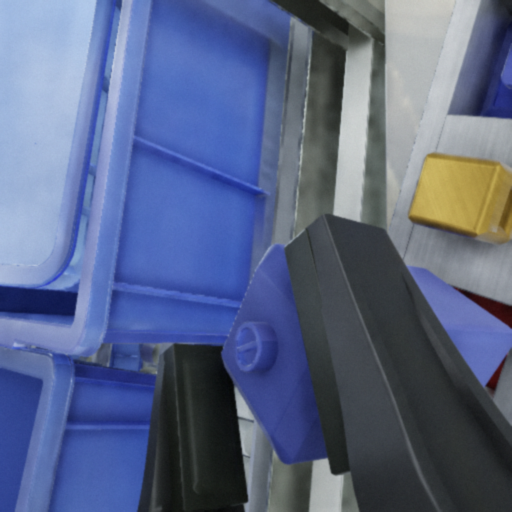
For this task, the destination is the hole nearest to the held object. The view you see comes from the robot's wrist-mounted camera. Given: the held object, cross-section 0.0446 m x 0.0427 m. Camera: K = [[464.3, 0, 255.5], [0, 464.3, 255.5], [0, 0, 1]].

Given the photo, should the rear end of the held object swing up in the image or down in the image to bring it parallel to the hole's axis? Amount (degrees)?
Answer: 7° down
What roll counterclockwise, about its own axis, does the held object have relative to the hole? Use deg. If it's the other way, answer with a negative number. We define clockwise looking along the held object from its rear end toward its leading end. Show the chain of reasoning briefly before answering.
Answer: Across its leading end, its midline runs from (402, 397) to (464, 295)
Matched to the hole, that would run from (413, 407) to (451, 288)
So it's rolled about 14° clockwise
Answer: -14
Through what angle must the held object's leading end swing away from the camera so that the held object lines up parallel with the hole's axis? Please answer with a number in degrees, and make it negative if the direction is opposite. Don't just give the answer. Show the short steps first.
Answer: Leading end at (432, 349)
50 mm back along its center line: (326, 347)
If it were straight, that would be at (353, 364)
The difference has a component of 24.9 px away from the camera
At about 2.94 px/mm, that's 24.9 / 2.94 = 8.5 mm
Its rear end leans asin(8.5 / 50) = 10° that way, so its leading end points towards the camera
Answer: 10
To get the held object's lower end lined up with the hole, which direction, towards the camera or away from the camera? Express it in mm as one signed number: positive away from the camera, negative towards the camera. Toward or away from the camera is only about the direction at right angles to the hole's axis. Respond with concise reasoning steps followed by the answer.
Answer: Leading end at (432, 349), hole at (436, 348)
Gap along the axis ≈ 10.2 mm
Pushed straight in, it lands at (444, 346)
Its miss has a component of 7.5 px towards the camera
Scale that way ≈ 2.64 px/mm
Offset = 7.5 / 2.64 = 2.8 mm
Answer: 2.8
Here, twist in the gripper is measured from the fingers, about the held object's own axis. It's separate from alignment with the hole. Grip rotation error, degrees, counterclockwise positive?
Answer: +32°
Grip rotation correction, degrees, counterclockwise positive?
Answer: -32°
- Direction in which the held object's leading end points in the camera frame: [0.82, 0.12, 0.56]
